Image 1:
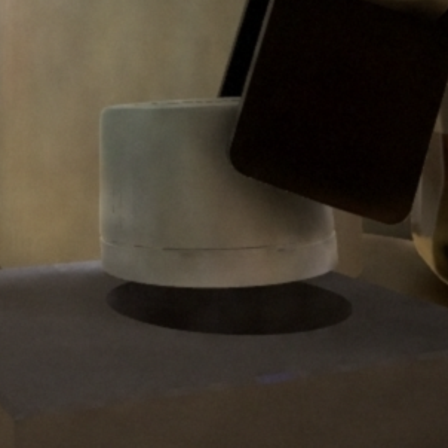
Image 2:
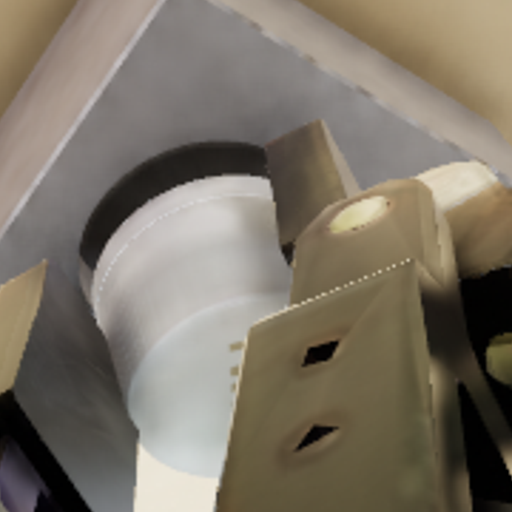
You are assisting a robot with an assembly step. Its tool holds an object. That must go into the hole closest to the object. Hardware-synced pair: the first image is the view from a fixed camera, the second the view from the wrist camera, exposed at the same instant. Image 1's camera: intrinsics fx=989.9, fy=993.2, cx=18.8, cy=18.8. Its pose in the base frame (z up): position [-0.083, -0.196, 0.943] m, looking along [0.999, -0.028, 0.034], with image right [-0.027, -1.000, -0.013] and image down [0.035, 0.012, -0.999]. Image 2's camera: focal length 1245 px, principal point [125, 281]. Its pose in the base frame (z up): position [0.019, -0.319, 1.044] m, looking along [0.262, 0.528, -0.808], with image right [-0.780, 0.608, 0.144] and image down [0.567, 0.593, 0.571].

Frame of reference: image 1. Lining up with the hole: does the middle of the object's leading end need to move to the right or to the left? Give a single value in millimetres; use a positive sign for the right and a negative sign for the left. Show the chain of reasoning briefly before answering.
Leading end at [217, 261], hole at [226, 300]
Gap along the axis ≈ 5.2 mm
Pushed straight in, it lands at [218, 300]
Its miss has a component of 8.2 px to the left
Scale that way ≈ 7.5 px/mm
Offset = 8.2 / 7.5 = 1.1 mm
Answer: 1.1
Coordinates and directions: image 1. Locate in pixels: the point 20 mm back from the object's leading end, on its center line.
[207, 114]
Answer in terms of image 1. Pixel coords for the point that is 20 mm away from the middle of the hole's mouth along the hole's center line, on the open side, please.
[223, 152]
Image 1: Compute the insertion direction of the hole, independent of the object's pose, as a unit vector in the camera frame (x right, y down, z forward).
[0.01, 1.00, -0.03]
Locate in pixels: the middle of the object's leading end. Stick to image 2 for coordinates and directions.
[213, 278]
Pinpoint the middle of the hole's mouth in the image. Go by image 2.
[201, 250]
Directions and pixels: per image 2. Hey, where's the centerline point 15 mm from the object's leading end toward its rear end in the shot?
[239, 354]
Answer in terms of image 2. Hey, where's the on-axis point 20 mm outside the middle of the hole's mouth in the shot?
[234, 343]
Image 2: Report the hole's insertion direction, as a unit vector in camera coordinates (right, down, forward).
[-0.14, -0.57, 0.81]
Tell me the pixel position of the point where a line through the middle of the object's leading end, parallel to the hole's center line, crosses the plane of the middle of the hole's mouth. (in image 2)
[205, 256]
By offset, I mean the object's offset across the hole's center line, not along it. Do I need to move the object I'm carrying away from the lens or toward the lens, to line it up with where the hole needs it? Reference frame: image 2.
I need to move it toward the lens.
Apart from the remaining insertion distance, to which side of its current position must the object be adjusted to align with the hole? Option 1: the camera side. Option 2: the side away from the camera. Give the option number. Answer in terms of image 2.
1
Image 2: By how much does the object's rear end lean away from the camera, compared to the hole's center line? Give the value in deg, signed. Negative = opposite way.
3
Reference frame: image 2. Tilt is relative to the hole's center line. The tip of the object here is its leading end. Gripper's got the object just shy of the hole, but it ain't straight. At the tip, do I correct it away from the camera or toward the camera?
Away
